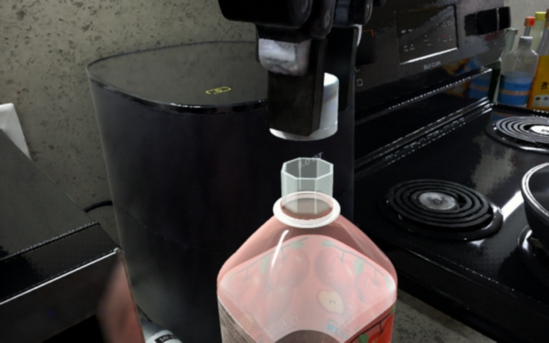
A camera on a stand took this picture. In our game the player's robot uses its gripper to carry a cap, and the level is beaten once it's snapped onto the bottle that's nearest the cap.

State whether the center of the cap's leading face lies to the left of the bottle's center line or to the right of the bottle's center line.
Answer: left
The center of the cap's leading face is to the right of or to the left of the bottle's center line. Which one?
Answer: left
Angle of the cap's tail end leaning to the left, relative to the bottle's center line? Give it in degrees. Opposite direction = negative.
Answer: -1
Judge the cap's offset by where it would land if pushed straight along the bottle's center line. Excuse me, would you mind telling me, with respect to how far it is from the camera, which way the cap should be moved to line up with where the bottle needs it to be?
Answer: Nearer the camera
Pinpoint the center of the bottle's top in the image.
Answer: (307, 167)
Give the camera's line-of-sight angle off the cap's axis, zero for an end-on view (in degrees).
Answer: 70
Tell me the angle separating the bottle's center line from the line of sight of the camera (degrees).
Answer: 65
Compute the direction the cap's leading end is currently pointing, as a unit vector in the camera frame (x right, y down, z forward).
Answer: [0.02, 0.90, 0.44]
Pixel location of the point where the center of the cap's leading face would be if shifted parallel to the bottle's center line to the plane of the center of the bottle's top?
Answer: (303, 163)
